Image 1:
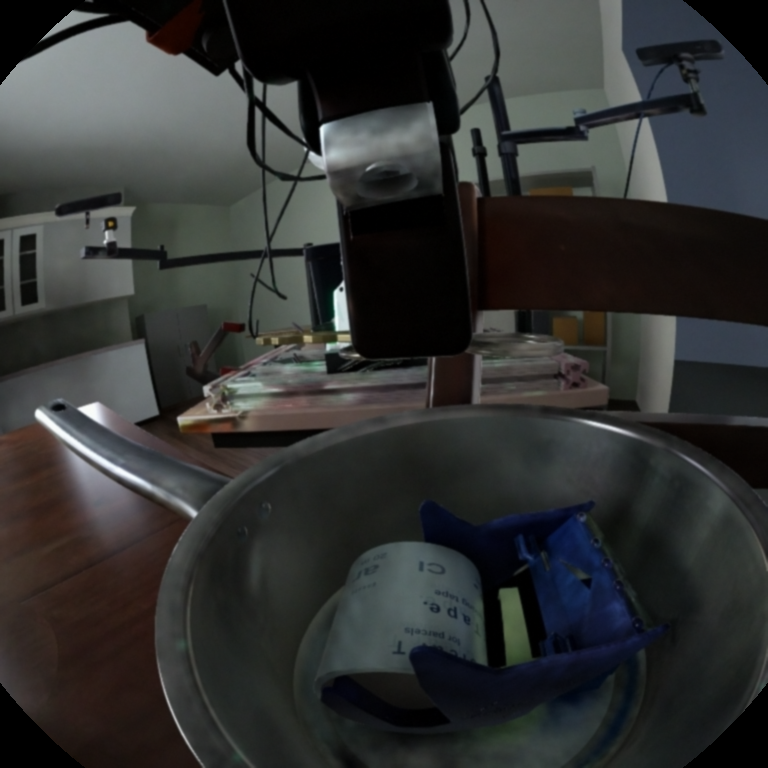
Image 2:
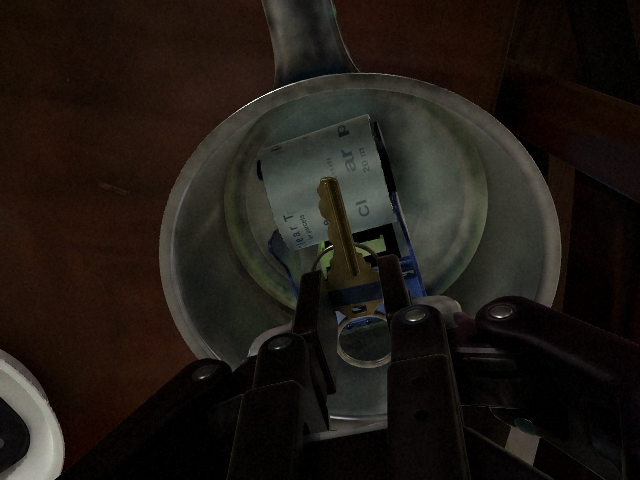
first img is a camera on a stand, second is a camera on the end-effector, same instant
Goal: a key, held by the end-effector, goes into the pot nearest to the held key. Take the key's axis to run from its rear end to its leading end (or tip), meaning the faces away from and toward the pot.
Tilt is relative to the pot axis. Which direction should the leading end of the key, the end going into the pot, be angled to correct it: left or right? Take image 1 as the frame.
right

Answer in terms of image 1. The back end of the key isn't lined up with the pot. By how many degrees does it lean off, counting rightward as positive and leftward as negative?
+3°

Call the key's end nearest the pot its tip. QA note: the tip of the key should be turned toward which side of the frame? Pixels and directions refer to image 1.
Right

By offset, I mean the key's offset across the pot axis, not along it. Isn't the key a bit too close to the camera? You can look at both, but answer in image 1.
No

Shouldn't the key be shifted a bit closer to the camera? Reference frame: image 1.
Yes

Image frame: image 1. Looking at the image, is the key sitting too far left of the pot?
Yes

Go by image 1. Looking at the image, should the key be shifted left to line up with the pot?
No

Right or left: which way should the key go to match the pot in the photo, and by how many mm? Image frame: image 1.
Right, 9.1 mm
